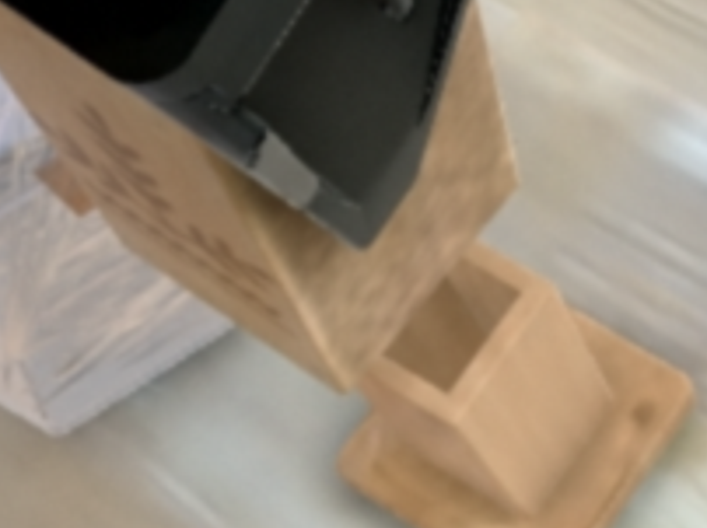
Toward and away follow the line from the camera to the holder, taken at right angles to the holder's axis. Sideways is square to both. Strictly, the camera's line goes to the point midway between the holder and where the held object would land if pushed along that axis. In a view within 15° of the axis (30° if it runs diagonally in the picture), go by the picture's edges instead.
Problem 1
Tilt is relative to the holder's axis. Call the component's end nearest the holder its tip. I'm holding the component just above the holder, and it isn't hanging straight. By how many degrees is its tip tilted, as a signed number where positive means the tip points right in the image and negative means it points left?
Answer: -7°
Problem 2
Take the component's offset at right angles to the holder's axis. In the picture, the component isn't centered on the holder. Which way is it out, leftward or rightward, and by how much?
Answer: Leftward, 4.9 mm
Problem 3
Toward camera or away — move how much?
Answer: 1.1 mm away from the camera.
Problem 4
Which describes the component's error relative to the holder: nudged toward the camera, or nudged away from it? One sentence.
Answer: It's nudged toward the camera.
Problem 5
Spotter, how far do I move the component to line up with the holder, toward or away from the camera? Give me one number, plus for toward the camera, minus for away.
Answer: -1.1 mm
